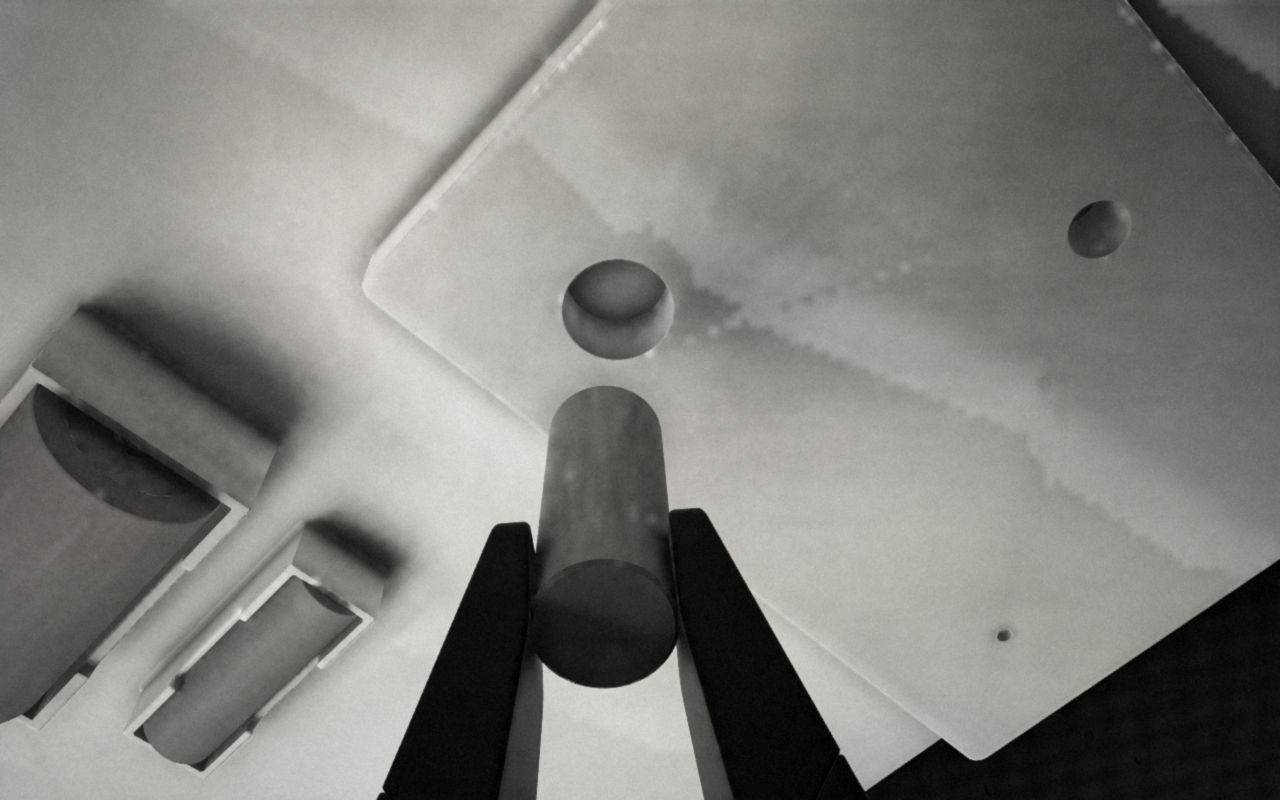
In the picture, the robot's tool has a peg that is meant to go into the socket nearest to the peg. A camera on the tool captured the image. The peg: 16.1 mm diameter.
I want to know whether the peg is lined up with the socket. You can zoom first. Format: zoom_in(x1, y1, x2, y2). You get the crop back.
zoom_in(290, 90, 1000, 800)
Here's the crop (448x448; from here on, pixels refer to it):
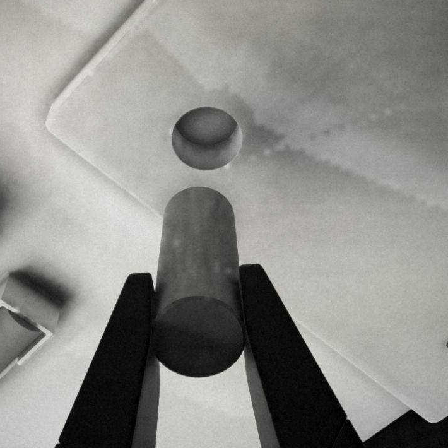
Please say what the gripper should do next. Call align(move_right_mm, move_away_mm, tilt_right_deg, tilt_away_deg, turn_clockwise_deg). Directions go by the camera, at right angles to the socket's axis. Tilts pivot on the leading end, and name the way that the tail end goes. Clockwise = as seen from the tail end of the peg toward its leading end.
align(2.2, -10.6, 0, 8, 0)
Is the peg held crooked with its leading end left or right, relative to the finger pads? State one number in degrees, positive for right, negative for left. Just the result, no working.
1.5
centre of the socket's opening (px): (206, 139)
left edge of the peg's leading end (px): (163, 219)
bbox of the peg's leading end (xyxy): [163, 185, 234, 250]
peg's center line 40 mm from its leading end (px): (198, 310)
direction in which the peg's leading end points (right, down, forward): [-0.02, -0.38, 0.92]
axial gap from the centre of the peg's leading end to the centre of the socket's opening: 0.0192 m
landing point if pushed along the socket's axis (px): (198, 178)
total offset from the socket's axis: 0.0108 m
